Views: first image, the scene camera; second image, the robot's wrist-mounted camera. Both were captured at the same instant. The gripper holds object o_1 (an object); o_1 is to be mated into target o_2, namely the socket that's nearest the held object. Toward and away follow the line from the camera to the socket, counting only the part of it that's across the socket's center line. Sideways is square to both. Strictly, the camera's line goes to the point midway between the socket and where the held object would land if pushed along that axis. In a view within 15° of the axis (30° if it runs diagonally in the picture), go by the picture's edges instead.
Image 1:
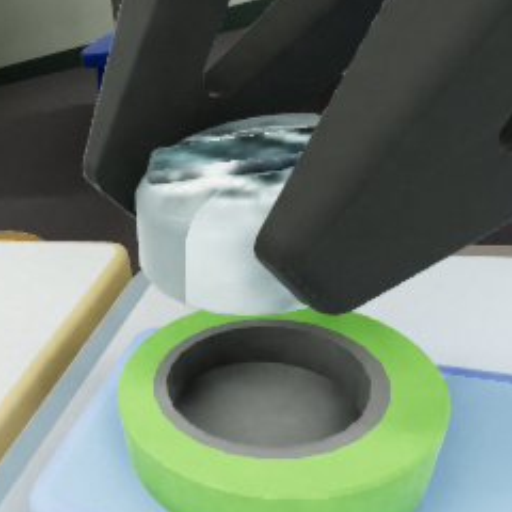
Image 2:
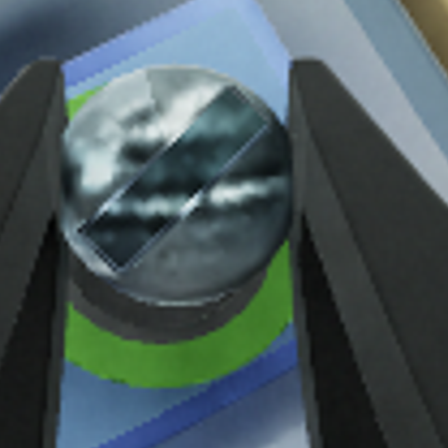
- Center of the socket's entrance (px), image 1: (259, 380)
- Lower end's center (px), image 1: (248, 251)
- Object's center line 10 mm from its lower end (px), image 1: (255, 168)
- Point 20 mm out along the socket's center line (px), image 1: (261, 257)
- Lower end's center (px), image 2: (176, 193)
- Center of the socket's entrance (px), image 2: (159, 230)
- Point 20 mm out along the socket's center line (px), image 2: (174, 211)
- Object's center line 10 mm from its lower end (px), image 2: (176, 180)
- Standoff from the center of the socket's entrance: 22 mm
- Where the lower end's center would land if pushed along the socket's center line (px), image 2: (160, 216)
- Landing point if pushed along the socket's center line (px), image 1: (249, 385)
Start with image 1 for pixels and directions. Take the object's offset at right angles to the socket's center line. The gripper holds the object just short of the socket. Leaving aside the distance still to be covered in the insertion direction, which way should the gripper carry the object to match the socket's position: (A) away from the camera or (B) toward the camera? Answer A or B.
A
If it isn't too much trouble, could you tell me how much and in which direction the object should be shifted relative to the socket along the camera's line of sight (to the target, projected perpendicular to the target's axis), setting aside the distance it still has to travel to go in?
1 mm away from the camera
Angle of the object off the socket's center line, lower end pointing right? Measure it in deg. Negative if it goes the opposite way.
-4
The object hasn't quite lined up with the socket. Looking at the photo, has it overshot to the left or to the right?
It has overshot to the left.
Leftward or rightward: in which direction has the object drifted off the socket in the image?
Leftward
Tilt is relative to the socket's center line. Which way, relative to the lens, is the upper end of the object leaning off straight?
Toward the lens
